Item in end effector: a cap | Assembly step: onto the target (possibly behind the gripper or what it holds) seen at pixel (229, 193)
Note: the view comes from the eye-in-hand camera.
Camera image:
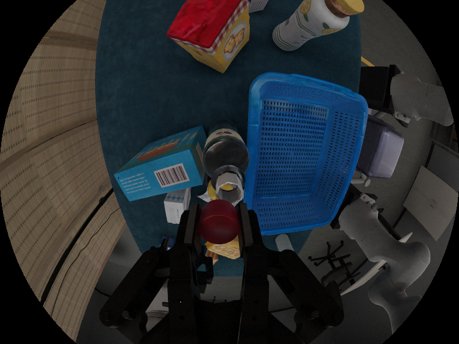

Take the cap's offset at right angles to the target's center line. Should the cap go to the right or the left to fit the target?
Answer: It should go to the right.
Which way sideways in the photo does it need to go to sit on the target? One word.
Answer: right
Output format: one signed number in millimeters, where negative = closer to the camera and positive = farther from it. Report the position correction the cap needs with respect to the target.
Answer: -9
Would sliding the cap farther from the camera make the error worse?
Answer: Yes
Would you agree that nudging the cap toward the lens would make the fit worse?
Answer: No
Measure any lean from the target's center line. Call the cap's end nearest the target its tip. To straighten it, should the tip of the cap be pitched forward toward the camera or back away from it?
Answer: The tip should be pitched forward toward the camera.
